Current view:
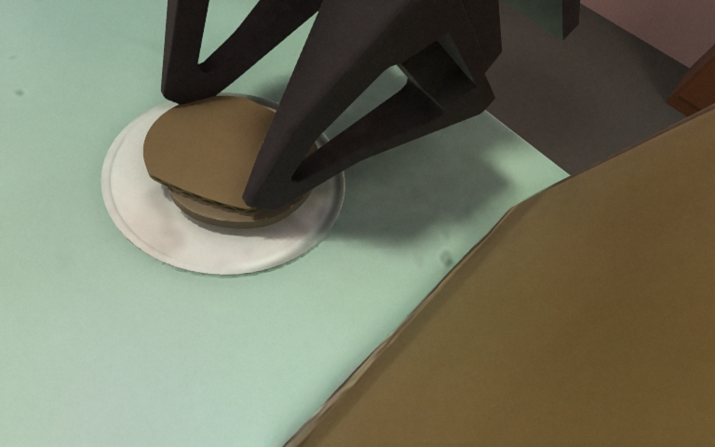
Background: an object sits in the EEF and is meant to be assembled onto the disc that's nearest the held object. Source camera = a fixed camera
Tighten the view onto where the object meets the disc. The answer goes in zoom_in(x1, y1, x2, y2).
zoom_in(30, 30, 340, 340)
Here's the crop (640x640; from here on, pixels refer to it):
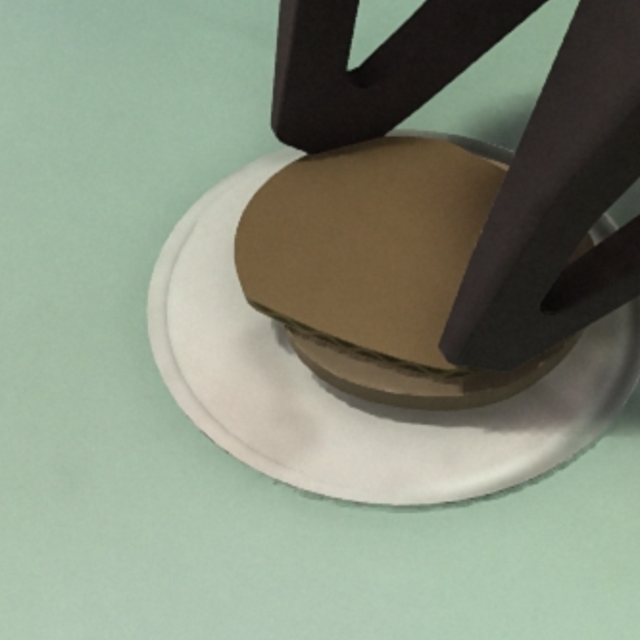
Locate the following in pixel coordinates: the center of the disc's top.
[439, 259]
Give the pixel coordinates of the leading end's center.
[411, 254]
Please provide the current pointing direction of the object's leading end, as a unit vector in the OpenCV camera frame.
[-0.22, 0.54, 0.81]
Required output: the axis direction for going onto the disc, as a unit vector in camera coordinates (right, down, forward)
[-0.21, 0.55, 0.81]
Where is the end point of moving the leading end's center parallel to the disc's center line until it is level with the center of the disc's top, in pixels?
[411, 260]
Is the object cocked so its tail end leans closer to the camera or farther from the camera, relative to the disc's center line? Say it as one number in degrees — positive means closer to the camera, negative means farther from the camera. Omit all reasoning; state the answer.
1
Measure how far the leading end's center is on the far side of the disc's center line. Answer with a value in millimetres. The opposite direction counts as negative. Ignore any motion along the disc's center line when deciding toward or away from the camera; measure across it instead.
-0.2
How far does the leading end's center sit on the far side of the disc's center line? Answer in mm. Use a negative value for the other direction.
-0.2
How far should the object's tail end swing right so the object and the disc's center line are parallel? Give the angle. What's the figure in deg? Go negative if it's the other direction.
-1
